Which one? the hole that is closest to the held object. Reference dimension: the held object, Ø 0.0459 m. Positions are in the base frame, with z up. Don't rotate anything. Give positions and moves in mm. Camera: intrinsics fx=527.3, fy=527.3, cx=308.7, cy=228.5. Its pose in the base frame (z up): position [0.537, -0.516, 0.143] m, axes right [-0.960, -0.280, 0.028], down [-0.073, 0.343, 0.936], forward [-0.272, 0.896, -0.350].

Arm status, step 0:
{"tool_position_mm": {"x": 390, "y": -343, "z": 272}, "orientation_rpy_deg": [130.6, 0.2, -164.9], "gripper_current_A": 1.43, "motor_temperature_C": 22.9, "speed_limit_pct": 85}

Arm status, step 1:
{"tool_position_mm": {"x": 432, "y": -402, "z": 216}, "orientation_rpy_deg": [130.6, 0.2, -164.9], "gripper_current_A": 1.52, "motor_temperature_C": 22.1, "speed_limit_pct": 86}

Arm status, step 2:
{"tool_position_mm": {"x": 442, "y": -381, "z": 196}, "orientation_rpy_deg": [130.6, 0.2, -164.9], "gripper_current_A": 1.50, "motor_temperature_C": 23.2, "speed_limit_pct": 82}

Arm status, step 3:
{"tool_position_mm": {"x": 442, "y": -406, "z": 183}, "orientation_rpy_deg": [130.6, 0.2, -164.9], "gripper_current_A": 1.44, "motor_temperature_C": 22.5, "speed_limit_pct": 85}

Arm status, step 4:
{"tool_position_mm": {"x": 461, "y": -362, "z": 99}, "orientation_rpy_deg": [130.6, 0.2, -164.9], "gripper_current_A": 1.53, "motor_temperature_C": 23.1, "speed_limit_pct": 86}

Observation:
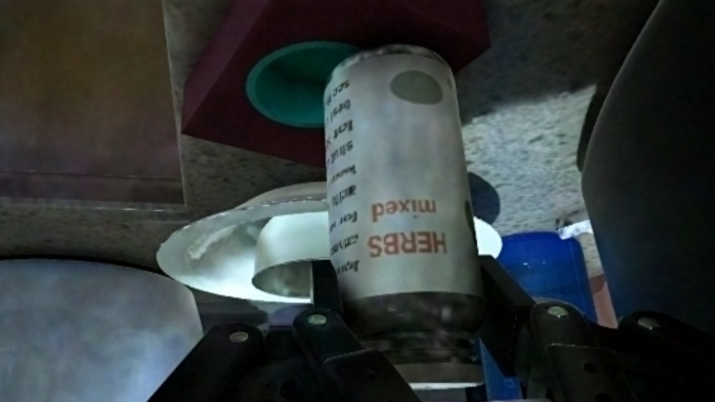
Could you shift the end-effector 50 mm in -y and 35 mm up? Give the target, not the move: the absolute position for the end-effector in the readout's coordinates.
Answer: {"x": 461, "y": -412, "z": 134}
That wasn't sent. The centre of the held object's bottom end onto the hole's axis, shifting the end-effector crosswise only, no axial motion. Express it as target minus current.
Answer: {"x": 22, "y": 14, "z": 0}
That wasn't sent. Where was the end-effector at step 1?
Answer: {"x": 432, "y": -402, "z": 216}
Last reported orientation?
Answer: [130.6, 0.2, -164.9]
